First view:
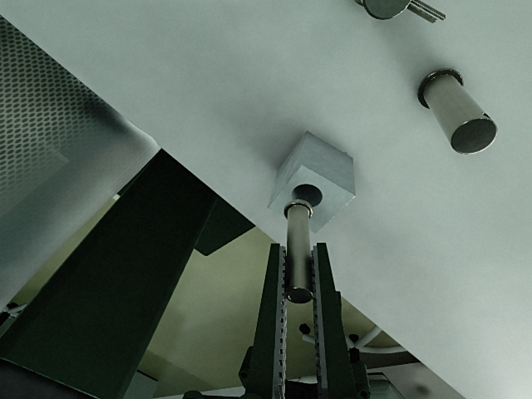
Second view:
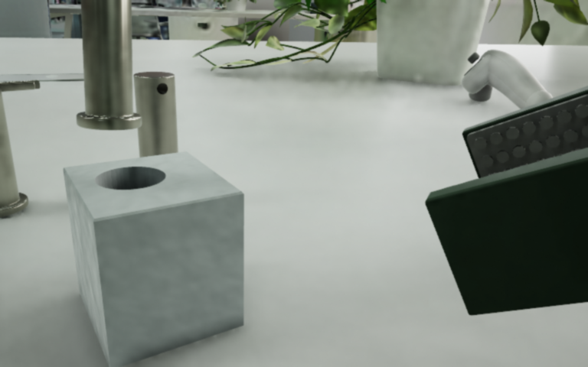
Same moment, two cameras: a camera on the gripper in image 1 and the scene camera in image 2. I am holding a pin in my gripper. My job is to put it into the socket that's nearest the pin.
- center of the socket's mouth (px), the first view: (306, 196)
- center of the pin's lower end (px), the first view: (298, 209)
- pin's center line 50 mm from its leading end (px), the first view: (298, 272)
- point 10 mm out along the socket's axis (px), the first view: (305, 205)
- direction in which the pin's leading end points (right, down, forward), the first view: [0.07, -0.62, 0.78]
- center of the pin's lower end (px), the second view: (109, 125)
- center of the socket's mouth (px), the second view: (131, 177)
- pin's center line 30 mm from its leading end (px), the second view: (107, 21)
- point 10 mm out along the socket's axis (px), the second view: (128, 147)
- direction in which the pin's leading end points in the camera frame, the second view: [-0.07, 0.97, 0.25]
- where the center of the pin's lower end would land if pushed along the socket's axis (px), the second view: (115, 180)
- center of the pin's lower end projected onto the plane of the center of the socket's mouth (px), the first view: (300, 193)

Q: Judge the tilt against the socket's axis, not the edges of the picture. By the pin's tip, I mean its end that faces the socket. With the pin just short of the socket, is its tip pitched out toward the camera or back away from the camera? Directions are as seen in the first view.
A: Back away from the camera

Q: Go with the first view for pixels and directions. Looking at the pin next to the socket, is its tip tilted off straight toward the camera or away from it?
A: Its tip is tilted off away from the camera.

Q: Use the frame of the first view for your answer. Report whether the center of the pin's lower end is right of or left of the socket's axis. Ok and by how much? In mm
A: left, 4.6 mm

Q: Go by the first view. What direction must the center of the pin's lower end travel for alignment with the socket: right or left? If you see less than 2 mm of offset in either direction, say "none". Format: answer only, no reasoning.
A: right

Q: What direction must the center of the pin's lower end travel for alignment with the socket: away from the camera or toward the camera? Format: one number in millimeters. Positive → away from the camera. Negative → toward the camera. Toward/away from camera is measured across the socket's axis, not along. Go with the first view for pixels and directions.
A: 2.0

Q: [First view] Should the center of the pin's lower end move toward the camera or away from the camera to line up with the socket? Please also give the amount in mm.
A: away, 2.0 mm

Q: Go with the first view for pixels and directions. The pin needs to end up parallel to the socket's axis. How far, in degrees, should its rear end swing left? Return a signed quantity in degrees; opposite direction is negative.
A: 6
